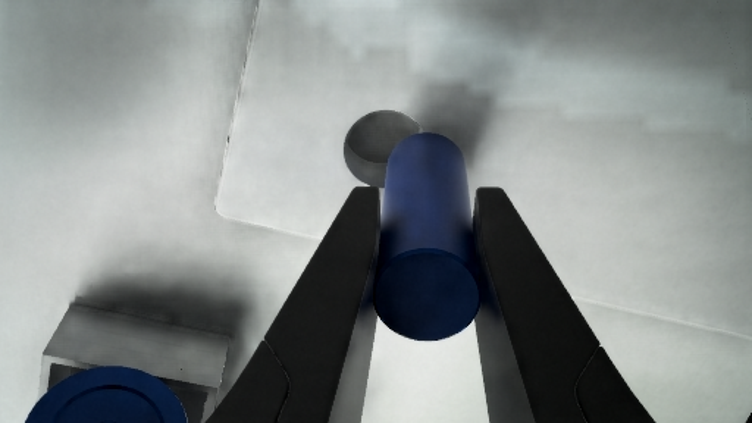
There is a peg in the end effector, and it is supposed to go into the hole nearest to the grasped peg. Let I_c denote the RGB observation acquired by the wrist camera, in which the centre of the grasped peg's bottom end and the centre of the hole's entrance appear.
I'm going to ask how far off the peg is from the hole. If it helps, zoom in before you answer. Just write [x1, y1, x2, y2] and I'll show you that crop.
[280, 40, 560, 320]
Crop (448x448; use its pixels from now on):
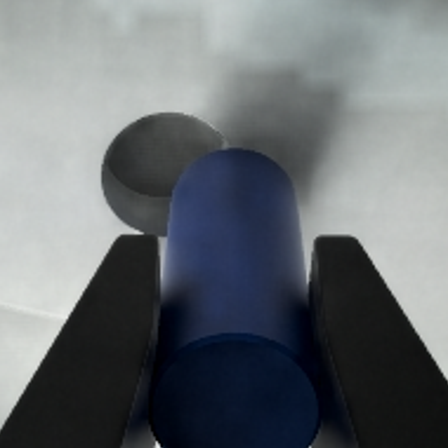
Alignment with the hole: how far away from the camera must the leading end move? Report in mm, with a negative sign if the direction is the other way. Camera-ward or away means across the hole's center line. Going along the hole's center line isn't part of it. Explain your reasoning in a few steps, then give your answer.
Leading end at (234,206), hole at (168,176)
Gap along the axis ≈ 1.9 mm
Pushed straight in, it lands at (232,200)
Its miss has a component of 38.6 px away from the camera
Scale that way ≈ 7.22 px/mm
Offset = 38.6 / 7.22 = 5.3 mm
Final answer: -5.3
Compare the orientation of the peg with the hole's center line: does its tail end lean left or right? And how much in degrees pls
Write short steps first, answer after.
Leading end at (234,206)
30 mm back along its center line: (234,315)
If it were straight, that would be at (265,315)
The difference has a component of 30.5 px left
At about 9.53 px/mm, that's 30.5 / 9.53 = 3.2 mm
Its tail end leans asin(3.2 / 30) = 6° that way, so its leading end points right
Final answer: 6 degrees left
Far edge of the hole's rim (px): (182,234)
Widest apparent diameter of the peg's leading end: 127 px
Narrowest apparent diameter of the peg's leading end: 115 px
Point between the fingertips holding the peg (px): (222,267)
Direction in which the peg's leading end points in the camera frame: [0.06, -0.44, 0.90]
